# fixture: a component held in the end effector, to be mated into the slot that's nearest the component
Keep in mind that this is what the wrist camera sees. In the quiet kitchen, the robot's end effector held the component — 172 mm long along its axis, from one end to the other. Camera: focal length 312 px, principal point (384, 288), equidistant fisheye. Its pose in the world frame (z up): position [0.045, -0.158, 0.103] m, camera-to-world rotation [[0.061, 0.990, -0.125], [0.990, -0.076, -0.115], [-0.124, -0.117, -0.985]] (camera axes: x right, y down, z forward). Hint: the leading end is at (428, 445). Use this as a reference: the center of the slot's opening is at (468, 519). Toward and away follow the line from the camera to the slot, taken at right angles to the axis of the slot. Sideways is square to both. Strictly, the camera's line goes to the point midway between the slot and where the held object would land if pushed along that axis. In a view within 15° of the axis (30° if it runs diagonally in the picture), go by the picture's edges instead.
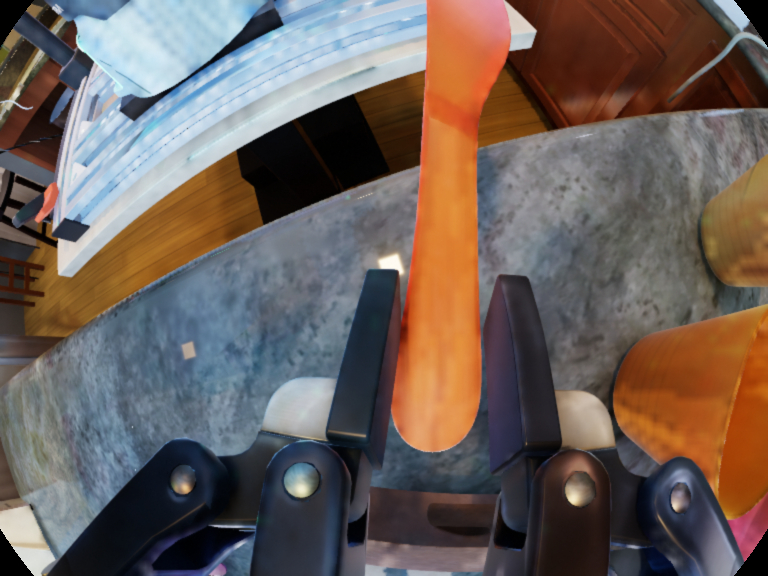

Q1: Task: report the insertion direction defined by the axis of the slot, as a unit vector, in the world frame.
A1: [0.84, -0.12, -0.53]
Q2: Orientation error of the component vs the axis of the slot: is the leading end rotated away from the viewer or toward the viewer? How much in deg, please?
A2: toward, 13°
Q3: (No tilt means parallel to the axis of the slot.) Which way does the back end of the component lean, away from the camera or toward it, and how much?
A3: Away from the camera, 13 degrees.
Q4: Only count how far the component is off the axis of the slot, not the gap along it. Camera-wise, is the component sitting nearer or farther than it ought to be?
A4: farther
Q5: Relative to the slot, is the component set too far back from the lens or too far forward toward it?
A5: Too far back from the lens, 3.7 mm.
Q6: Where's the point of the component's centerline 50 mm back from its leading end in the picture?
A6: (448, 276)
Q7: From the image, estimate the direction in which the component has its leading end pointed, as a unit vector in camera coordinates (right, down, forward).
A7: [-0.04, 0.98, 0.21]
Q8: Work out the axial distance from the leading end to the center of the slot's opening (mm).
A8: 34.8 mm
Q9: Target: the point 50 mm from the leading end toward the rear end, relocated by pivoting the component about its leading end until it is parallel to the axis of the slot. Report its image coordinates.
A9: (451, 292)
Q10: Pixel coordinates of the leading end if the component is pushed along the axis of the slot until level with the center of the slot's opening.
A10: (418, 496)
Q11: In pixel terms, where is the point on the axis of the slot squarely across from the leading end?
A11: (493, 473)
